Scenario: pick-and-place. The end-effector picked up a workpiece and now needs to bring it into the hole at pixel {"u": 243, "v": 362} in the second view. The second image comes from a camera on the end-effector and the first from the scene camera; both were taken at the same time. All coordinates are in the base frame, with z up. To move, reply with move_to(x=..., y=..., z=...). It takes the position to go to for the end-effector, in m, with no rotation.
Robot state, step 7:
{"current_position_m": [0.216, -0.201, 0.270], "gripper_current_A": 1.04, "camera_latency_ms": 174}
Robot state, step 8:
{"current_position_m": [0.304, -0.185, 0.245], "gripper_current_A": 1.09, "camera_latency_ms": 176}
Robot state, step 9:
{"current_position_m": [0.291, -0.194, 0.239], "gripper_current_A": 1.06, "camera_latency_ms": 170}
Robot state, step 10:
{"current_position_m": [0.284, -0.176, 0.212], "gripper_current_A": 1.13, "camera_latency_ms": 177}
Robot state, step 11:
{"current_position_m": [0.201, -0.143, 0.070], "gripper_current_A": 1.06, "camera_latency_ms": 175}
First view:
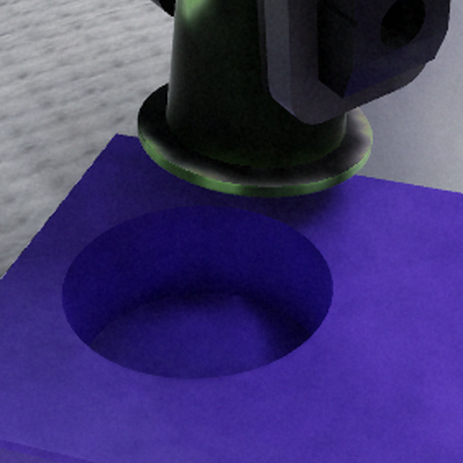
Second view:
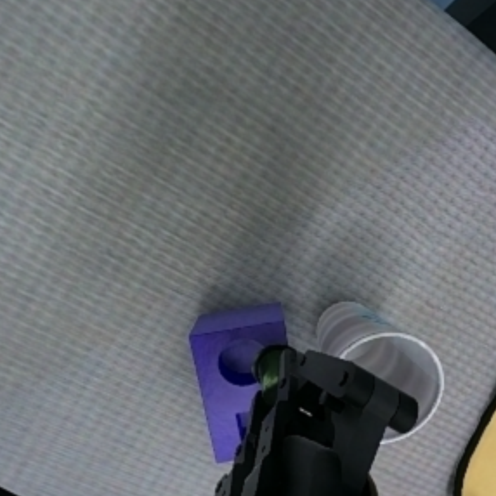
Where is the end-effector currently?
[0.201, -0.143, 0.070]
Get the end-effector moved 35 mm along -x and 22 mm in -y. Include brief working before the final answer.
Now at [0.201, -0.143, 0.070]
Move by [-0.035, -0.022, 0.000]
x: 0.201 - 0.035 = 0.166
y: -0.143 - 0.022 = -0.165
z: 0.070 + 0.000 = 0.070
Answer: move_to(x=0.166, y=-0.165, z=0.070)
